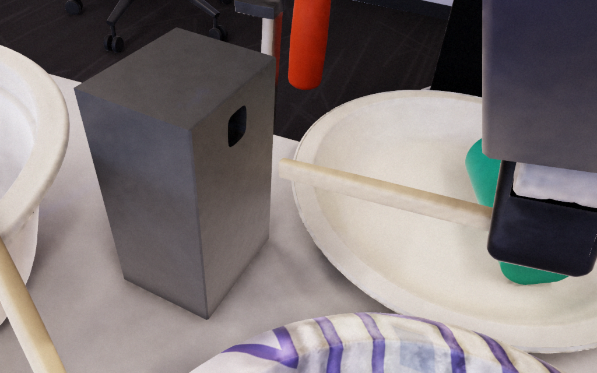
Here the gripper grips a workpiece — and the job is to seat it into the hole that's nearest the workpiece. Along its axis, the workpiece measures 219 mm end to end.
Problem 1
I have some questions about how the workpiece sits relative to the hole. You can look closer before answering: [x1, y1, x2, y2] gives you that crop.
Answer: [190, 40, 380, 230]
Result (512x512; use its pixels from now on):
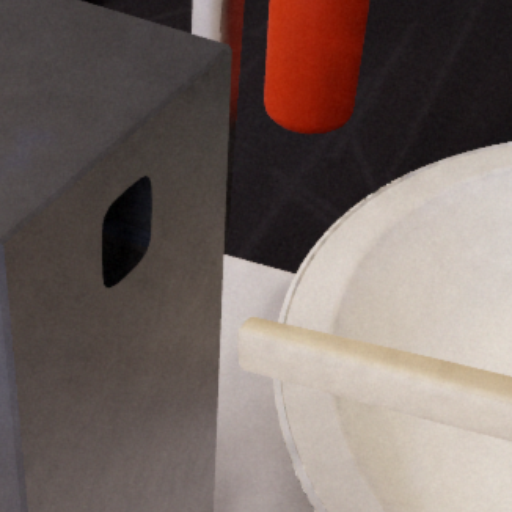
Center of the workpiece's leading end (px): (244,342)
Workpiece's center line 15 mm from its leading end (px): (385,377)
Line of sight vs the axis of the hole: 64.3 deg
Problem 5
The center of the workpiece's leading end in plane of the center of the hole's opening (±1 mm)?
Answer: No
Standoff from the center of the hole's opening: 0.0163 m
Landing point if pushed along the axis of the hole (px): (103,290)
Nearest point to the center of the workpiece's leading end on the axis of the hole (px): (268,282)
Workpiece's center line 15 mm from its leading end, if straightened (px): (382,393)
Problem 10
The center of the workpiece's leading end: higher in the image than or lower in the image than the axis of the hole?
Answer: Lower
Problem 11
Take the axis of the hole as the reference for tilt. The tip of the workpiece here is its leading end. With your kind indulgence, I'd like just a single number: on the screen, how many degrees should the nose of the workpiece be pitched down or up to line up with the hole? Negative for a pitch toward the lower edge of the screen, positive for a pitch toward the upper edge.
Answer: +5.9°
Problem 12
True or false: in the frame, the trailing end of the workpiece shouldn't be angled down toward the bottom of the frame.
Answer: False
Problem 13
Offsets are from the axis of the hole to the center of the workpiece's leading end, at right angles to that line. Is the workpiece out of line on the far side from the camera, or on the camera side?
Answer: On the camera side, 0.8 mm.
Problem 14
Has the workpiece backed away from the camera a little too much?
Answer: No
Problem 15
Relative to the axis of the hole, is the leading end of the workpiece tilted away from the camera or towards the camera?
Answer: Away
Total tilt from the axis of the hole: 6.3 deg
